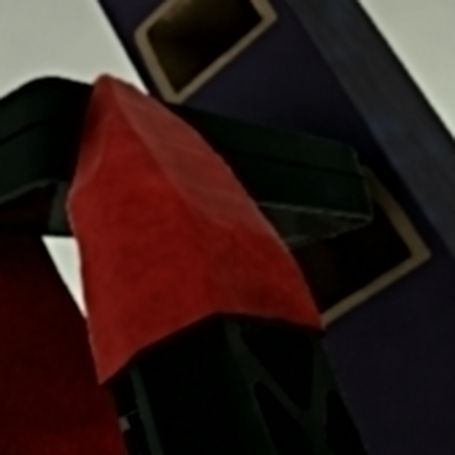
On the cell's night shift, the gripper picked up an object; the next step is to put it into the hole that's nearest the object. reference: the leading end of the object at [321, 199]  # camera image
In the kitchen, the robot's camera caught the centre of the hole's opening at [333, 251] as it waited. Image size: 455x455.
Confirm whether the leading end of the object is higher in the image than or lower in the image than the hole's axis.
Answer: higher
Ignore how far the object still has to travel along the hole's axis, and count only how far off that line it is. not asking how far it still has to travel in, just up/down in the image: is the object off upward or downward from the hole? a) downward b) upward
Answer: b
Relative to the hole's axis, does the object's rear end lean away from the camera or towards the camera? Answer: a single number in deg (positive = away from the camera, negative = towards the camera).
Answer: +6
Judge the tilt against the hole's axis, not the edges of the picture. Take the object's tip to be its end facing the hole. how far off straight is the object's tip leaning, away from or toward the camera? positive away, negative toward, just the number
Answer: -6°
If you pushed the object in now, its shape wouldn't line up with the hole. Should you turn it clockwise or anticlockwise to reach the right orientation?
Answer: Turn it anticlockwise.
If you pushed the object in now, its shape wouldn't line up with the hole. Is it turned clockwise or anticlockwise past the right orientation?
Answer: It's turned clockwise past it.
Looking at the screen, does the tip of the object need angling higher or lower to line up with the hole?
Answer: Higher
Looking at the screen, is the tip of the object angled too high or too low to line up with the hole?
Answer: Too low
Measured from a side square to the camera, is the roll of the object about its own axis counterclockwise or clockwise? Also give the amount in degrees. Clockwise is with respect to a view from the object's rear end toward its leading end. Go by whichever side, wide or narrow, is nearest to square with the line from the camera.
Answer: 24° counterclockwise
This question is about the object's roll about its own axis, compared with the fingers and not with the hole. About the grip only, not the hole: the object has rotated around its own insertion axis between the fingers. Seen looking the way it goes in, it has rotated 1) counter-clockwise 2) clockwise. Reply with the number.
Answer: 2
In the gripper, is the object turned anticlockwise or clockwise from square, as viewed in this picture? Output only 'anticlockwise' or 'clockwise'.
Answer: clockwise
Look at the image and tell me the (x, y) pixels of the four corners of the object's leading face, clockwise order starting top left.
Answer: [270, 180], [359, 146], [377, 221], [284, 250]
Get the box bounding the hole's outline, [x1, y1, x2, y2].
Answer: [262, 175, 412, 324]
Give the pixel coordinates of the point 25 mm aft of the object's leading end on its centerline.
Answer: [252, 190]
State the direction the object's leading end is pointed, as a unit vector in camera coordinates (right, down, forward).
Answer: [0.67, 0.16, 0.72]
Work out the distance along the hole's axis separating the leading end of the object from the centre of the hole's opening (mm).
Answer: 4.2
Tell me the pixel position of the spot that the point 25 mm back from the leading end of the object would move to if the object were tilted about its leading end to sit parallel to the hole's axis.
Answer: [265, 203]
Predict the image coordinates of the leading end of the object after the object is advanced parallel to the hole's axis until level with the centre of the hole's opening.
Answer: [329, 199]
